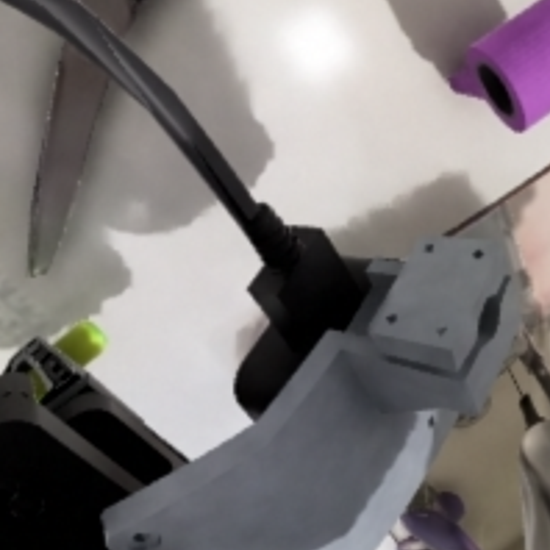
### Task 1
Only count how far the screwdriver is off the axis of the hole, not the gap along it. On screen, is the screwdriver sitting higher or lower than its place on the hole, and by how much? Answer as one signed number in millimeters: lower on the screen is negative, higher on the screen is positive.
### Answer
+2.3 mm
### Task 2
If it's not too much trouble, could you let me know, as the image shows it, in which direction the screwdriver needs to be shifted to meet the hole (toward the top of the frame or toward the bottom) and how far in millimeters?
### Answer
Toward the bottom of the frame, 2.3 mm
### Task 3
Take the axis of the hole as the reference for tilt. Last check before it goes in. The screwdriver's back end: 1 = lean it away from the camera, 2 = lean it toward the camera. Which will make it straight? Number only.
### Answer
1
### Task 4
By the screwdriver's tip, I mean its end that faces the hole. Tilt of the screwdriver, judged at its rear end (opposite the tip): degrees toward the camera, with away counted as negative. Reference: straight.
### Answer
11°
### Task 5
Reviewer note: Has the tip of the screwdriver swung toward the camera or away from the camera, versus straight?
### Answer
The tip has swung 11° away from the camera.
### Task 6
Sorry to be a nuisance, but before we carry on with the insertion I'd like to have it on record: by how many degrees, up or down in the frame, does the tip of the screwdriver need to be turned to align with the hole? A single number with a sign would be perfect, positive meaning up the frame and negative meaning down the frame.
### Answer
-9°
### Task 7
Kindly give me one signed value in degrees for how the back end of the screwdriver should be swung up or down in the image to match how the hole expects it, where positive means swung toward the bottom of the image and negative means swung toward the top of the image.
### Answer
-9°
